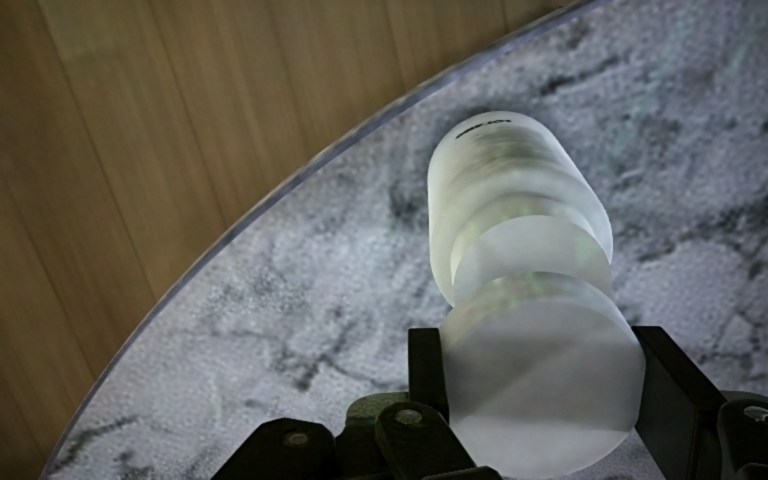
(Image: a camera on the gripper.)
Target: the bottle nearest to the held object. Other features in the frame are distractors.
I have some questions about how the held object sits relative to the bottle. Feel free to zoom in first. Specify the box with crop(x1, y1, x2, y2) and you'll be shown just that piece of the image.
crop(330, 60, 750, 480)
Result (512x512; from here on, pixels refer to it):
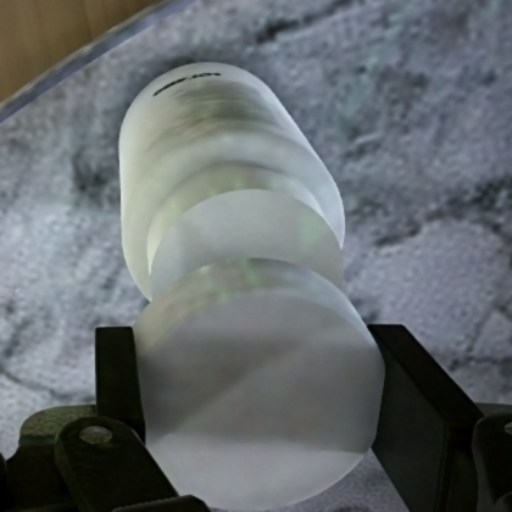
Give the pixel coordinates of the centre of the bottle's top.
(246, 278)
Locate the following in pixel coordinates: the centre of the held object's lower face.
(243, 369)
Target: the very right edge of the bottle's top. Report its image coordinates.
(342, 252)
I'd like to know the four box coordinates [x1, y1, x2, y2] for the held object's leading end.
[121, 256, 367, 471]
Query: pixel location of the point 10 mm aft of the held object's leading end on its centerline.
(254, 398)
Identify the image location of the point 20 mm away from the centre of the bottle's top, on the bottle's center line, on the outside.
(261, 325)
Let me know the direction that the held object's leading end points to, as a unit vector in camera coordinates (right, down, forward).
[0.00, -0.36, 0.93]
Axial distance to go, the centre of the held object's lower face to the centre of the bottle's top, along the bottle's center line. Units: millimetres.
23 mm
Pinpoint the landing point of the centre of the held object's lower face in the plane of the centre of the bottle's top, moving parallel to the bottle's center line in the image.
(228, 310)
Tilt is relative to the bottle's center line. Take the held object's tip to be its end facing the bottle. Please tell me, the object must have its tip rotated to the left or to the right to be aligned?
To the right.
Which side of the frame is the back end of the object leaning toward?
Right
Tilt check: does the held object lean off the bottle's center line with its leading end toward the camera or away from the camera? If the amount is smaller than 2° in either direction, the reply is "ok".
ok
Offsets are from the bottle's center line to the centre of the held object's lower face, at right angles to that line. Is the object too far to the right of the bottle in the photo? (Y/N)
N
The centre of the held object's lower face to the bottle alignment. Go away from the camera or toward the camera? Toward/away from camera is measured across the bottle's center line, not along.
toward
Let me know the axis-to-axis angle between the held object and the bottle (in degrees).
3°
